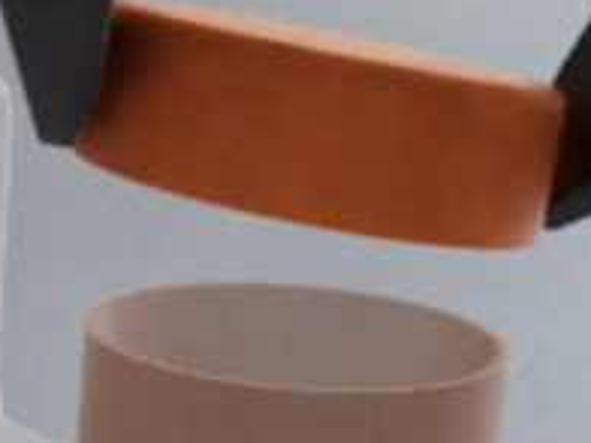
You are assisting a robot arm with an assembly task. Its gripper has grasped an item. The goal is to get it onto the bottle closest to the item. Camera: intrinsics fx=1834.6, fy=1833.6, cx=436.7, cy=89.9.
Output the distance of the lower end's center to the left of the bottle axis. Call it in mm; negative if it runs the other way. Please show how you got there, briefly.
Lower end at (307, 191), bottle at (299, 331)
Gap along the axis ≈ 15.1 mm
Pushed straight on, it lands at (296, 315)
Its miss has a component of 3.9 px to the left
Scale that way ≈ 8.56 px/mm
Offset = 3.9 / 8.56 = 0.5 mm
So: 0.5
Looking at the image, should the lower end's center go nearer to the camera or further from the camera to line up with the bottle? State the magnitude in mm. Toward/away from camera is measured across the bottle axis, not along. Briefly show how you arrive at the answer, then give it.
Lower end at (307, 191), bottle at (299, 331)
Gap along the axis ≈ 15.1 mm
Pushed straight on, it lands at (296, 315)
Its miss has a component of 15.3 px further from the camera
Scale that way ≈ 2.08 px/mm
Offset = 15.3 / 2.08 = 7.4 mm
So: nearer, 7.4 mm
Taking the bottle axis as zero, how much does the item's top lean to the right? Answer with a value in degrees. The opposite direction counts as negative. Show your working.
Lower end at (307, 191)
10 mm back along its center line: (324, 108)
If it were straight, that would be at (315, 107)
The difference has a component of 9.4 px to the right
At about 8.52 px/mm, that's 9.4 / 8.52 = 1.1 mm
Its top leans asin(1.1 / 10) = 6° that way, so its lower end points to the left
So: 6
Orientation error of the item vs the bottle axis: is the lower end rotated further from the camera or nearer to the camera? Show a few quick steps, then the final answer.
If it were straight, the item would be seen about 80° from end-on
It's seen about 83° from end-on
Its top leans 83 - 80 = 3° further from the camera, so its lower end points nearer to the camera
So: nearer
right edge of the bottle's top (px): (509, 348)
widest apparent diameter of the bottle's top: 421 px
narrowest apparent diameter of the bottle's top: 105 px
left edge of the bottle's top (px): (85, 313)
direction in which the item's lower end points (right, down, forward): [-0.20, 0.98, 0.06]
